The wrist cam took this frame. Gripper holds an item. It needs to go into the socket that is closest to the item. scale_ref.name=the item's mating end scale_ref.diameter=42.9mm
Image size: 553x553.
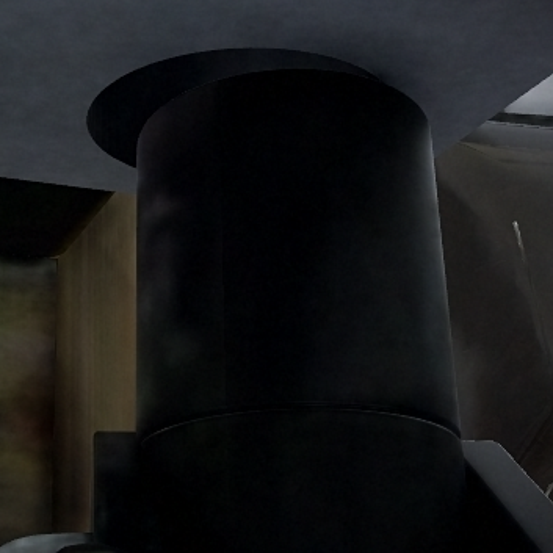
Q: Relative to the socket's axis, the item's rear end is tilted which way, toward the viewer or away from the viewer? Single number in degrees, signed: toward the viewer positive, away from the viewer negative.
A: 4

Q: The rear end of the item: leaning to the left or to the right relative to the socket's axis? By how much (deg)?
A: 0°
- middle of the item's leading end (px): [281, 143]
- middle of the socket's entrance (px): [240, 123]
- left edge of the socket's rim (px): [88, 130]
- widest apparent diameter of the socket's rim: 311 px
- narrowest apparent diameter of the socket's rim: 134 px
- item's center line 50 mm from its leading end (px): [297, 476]
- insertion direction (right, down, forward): [0.01, -0.95, 0.32]
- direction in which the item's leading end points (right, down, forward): [0.01, -0.92, 0.38]
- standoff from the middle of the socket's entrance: 0.39 cm
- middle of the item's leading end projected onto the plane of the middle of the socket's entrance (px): [280, 119]
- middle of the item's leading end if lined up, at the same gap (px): [240, 147]
